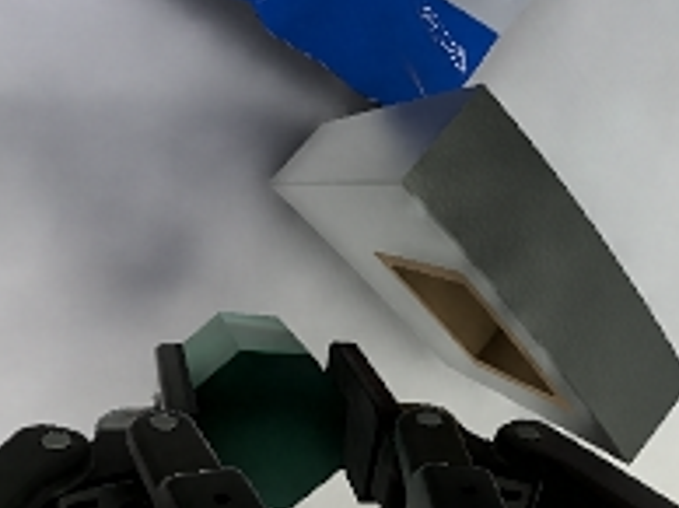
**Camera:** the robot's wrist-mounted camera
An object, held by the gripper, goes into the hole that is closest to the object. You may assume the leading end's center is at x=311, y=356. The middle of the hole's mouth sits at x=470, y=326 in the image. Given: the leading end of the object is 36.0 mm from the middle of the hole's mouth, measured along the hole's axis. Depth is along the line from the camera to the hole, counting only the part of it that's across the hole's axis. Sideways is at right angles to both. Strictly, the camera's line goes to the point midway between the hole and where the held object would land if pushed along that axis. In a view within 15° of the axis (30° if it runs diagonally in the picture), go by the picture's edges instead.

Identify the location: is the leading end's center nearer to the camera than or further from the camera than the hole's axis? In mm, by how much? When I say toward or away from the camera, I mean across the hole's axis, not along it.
Unclear from this view: somewhere between 36.0 mm nearer and 18.0 mm nearer. A closer look or another angle would help.

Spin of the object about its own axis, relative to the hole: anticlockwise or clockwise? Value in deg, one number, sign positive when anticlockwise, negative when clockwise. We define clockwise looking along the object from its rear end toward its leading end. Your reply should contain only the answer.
1

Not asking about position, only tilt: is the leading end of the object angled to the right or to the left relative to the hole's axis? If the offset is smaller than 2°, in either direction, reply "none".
Right

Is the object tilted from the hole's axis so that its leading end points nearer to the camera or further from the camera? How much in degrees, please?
Nearer, 1°

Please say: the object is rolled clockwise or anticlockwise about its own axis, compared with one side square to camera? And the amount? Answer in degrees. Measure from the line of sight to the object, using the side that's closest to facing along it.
Clockwise, 21°
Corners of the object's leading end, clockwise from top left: x=272, y=311, x=308, y=349, x=357, y=411, x=314, y=362
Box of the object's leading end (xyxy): [272, 311, 357, 411]
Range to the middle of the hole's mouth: 20.0 cm
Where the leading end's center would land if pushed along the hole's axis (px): x=409, y=245
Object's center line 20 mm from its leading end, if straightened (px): x=255, y=418
